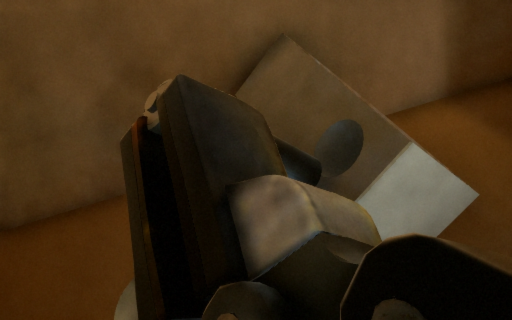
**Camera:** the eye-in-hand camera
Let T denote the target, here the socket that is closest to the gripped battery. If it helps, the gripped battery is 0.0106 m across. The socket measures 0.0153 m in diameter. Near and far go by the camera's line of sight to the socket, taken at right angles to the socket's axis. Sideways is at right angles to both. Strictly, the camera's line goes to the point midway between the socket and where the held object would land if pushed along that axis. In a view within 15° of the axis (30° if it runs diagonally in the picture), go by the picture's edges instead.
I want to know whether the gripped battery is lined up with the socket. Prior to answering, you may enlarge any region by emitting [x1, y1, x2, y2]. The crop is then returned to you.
[240, 60, 440, 260]
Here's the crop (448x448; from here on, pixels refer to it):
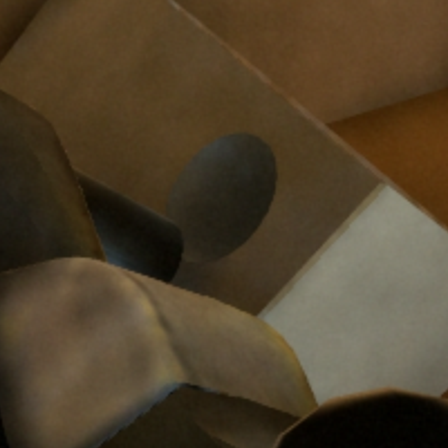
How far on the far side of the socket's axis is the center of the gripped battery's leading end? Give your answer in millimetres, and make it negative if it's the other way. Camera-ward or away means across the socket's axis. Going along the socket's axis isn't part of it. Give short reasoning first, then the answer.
Leading end at (148, 262), socket at (218, 196)
Gap along the axis ≈ 2.4 mm
Pushed straight in, it lands at (162, 270)
Its miss has a component of 9.2 px away from the camera
Scale that way ≈ 6.22 px/mm
Offset = 9.2 / 6.22 = 1.5 mm
Answer: 1.5
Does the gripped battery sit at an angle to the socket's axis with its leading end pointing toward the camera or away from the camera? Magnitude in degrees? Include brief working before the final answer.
If it were straight, the gripped battery would be seen about 49° from end-on
It's seen about 45° from end-on
Its tail end leans 49 - 45 = 4° toward the camera, so its leading end points away from the camera
Answer: 4° away
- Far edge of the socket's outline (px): (177, 175)
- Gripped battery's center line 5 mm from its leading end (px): (117, 247)
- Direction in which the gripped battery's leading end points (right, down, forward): [0.71, 0.34, 0.62]
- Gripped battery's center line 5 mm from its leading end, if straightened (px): (116, 245)
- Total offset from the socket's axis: 10.1 mm
